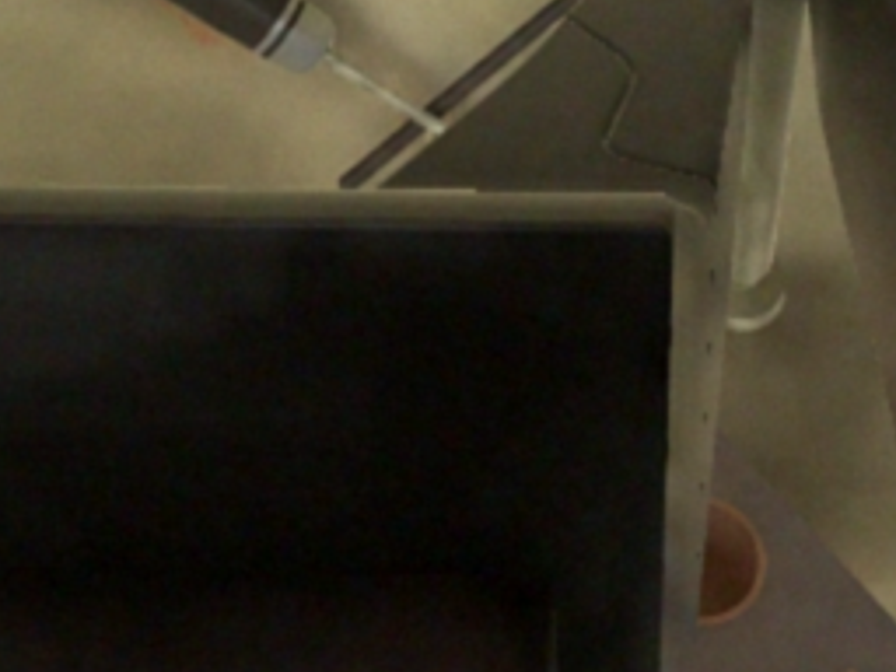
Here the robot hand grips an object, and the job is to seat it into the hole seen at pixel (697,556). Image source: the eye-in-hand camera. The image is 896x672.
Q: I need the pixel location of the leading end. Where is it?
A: (737, 295)
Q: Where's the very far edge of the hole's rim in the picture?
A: (703, 502)
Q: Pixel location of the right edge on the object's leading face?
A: (781, 301)
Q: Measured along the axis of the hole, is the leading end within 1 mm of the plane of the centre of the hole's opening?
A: No
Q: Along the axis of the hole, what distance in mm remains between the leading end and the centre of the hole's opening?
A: 28 mm
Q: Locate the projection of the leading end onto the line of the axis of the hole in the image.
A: (715, 381)
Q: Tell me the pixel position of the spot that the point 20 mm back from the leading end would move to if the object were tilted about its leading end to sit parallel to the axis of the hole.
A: (752, 158)
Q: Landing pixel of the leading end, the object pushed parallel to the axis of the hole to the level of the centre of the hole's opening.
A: (719, 464)
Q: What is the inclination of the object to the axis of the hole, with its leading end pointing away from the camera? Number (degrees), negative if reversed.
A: +16
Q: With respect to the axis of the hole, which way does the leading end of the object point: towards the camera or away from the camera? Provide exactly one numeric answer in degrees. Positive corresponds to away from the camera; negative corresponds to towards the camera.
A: +16
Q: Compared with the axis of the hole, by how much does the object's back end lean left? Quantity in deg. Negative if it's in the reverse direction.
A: 0
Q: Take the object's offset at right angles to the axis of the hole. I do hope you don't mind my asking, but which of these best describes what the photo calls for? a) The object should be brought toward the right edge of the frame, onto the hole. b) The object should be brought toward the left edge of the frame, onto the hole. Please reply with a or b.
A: b
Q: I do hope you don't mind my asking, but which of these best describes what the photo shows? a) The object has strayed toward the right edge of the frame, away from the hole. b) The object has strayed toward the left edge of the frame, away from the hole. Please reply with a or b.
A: a
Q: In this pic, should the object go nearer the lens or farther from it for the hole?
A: Nearer
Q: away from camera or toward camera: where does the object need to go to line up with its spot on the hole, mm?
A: toward camera, 13 mm
